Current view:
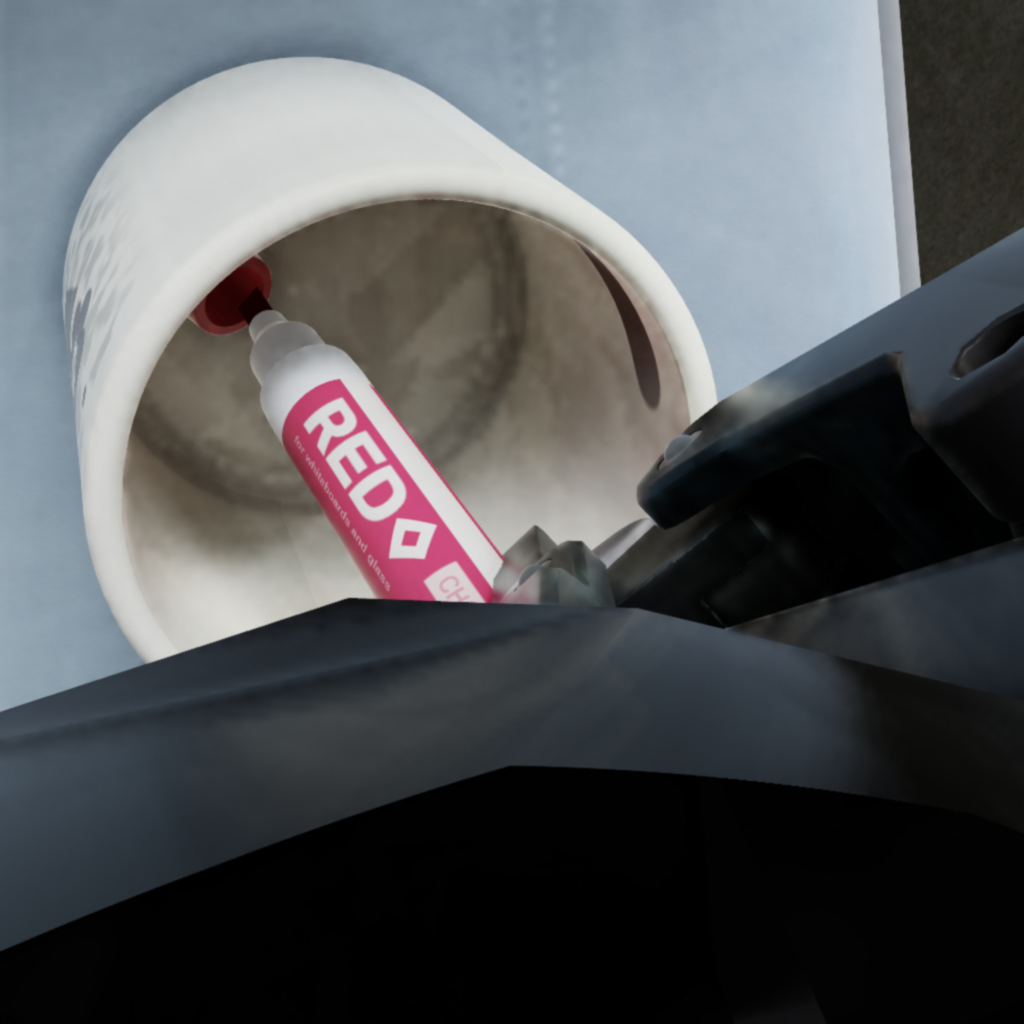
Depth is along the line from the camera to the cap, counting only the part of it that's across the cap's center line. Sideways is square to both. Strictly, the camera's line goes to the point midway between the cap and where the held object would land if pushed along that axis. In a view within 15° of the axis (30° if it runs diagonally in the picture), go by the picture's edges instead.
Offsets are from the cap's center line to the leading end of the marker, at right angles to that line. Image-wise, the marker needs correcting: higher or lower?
Lower
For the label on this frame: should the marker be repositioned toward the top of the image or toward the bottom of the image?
Bottom
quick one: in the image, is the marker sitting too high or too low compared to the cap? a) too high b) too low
a
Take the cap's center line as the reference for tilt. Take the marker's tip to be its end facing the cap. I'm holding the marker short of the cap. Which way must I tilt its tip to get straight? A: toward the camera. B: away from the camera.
A
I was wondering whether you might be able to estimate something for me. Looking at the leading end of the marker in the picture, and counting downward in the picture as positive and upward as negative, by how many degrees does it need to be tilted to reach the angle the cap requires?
+8.2°
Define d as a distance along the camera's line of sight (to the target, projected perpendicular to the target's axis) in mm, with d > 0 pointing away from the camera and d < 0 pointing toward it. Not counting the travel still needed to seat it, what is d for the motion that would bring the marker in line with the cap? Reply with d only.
11.1
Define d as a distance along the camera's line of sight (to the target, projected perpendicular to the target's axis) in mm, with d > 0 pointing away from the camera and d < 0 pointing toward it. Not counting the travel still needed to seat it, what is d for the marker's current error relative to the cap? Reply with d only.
-11.1
